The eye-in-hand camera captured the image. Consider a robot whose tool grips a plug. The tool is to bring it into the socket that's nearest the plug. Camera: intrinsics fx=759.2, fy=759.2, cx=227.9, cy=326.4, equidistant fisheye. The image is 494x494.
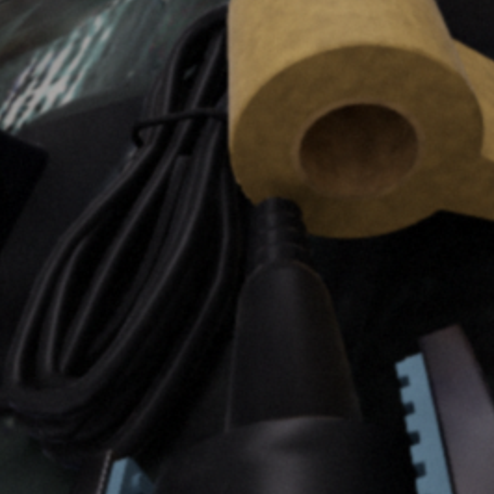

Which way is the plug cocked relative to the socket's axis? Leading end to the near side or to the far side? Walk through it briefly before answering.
Leading end at (275, 205)
30 mm back along its center line: (287, 351)
If it were straight, that would be at (285, 361)
The difference has a component of 8.7 px to the near side
At about 4.21 px/mm, that's 8.7 / 4.21 = 2.1 mm
Its back end leans asin(2.1 / 30) = 4° that way, so its leading end points to the far side
Answer: far side

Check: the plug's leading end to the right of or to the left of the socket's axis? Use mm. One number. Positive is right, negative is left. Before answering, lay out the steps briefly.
Leading end at (275, 205), socket at (359, 151)
Gap along the axis ≈ 2.7 mm
Pushed straight in, it lands at (274, 194)
Its miss has a component of 89.3 px left
Scale that way ≈ 6.27 px/mm
Offset = 89.3 / 6.27 = 14.2 mm
Answer: -14.2

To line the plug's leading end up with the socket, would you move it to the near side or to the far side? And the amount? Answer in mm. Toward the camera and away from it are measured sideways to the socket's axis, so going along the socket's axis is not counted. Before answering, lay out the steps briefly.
Leading end at (275, 205), socket at (359, 151)
Gap along the axis ≈ 2.7 mm
Pushed straight in, it lands at (274, 194)
Its miss has a component of 31.8 px to the far side
Scale that way ≈ 4.63 px/mm
Offset = 31.8 / 4.63 = 6.9 mm
Answer: near side, 6.9 mm

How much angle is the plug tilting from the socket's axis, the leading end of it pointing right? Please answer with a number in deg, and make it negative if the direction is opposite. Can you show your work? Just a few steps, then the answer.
Leading end at (275, 205)
30 mm back along its center line: (287, 351)
If it were straight, that would be at (285, 361)
The difference has a component of 4.0 px right
At about 7.42 px/mm, that's 4.0 / 7.42 = 0.5 mm
Its back end leans asin(0.5 / 30) = 1° that way, so its leading end points left
Answer: -1

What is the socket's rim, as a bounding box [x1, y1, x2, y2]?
[298, 103, 418, 195]

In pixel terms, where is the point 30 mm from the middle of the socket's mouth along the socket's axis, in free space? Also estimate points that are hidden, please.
(387, 302)
